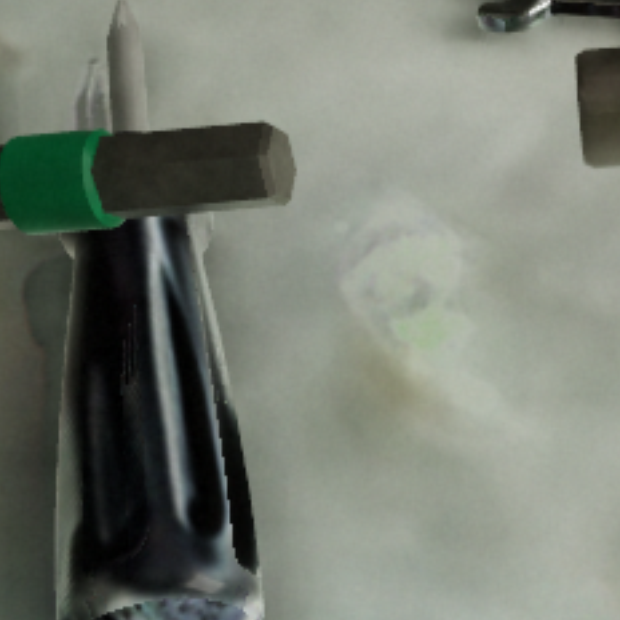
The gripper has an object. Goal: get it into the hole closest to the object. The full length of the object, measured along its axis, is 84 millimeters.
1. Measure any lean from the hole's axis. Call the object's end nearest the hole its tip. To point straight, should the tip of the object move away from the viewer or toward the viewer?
away

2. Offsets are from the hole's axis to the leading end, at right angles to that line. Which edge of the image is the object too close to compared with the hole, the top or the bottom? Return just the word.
bottom
